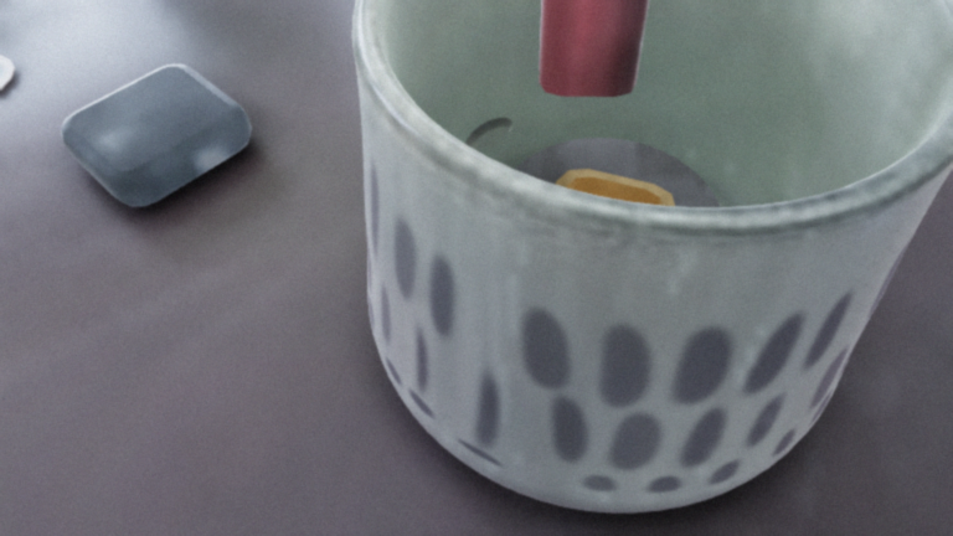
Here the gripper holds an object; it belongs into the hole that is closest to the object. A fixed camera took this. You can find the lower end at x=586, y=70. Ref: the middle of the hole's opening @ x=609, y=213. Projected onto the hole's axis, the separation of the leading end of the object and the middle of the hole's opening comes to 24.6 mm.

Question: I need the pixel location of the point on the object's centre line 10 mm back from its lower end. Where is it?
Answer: x=591, y=18

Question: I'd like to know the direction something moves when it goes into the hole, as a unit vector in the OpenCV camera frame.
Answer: [0.01, 0.62, 0.79]

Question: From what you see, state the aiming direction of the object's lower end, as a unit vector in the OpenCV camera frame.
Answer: [0.03, 0.63, 0.77]

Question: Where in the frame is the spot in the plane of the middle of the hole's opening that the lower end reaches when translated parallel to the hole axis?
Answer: x=573, y=172

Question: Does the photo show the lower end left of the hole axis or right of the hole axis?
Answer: Left

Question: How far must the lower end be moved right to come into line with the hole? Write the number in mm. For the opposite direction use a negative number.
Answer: 7.9

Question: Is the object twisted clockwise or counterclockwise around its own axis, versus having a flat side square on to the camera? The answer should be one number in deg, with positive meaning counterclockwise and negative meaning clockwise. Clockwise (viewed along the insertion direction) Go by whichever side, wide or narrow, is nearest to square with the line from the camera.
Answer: 5

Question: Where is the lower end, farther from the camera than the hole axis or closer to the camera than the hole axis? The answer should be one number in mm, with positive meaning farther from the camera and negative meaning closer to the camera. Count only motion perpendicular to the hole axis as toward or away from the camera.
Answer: 9.8

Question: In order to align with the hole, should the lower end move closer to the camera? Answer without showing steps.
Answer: Yes

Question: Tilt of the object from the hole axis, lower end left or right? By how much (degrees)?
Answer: Right, 1°

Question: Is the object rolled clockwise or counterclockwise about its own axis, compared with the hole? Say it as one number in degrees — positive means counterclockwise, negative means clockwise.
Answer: 16

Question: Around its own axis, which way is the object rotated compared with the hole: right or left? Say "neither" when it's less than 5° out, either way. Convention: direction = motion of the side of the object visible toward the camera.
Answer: Right
